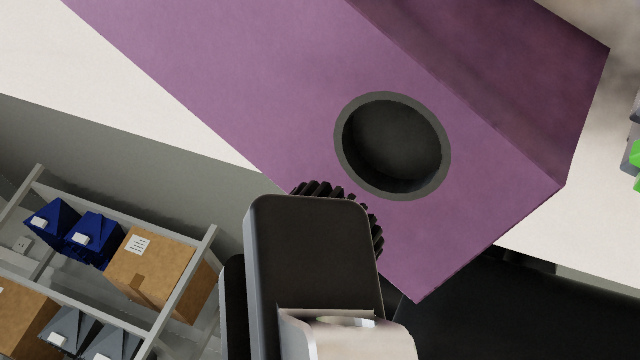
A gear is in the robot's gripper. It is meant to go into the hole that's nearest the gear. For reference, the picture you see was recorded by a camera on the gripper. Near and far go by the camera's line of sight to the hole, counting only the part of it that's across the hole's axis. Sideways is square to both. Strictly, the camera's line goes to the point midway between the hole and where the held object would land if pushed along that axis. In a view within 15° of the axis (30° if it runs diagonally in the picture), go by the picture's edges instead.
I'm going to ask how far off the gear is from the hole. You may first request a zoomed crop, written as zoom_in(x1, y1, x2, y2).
zoom_in(240, 60, 480, 300)
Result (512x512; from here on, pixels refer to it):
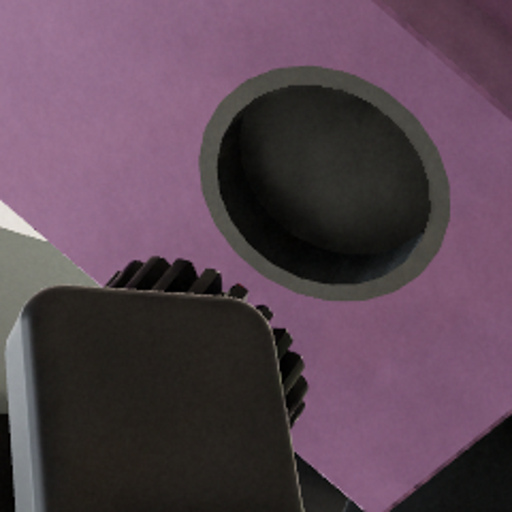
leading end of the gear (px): [206, 345]
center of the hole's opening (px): [320, 188]
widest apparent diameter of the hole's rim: 224 px
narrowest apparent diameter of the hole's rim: 186 px
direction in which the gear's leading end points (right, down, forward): [0.50, -0.61, 0.62]
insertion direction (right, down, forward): [0.40, -0.49, 0.78]
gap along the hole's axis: 32.6 mm
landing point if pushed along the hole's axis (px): [318, 187]

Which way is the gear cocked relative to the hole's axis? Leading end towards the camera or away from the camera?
towards

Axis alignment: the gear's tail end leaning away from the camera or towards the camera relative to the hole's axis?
away
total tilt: 13 degrees
